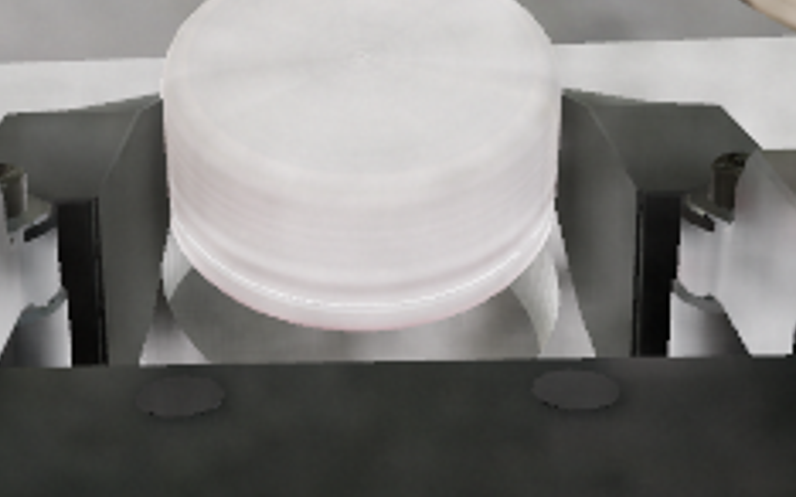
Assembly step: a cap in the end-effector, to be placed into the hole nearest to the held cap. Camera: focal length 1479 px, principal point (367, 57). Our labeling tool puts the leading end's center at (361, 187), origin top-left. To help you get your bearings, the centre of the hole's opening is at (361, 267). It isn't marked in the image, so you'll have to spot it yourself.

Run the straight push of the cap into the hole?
No. Swing the cap's back end 5° right and 4° to the far side, pivoting on its leading end. Move the cap 1 mm right and 6 mm to the near side. Then slide it straight in.
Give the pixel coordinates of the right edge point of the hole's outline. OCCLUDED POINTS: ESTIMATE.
(558, 293)
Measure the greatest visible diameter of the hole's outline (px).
398
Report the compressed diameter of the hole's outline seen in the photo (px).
272
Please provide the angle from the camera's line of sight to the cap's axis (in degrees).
47
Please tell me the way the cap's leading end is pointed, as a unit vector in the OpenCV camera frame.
[0.00, 0.78, 0.62]
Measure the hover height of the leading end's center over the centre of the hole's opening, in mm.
6
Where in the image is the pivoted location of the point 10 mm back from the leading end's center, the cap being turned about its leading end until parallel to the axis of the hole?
(370, 115)
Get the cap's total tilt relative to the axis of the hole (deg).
6
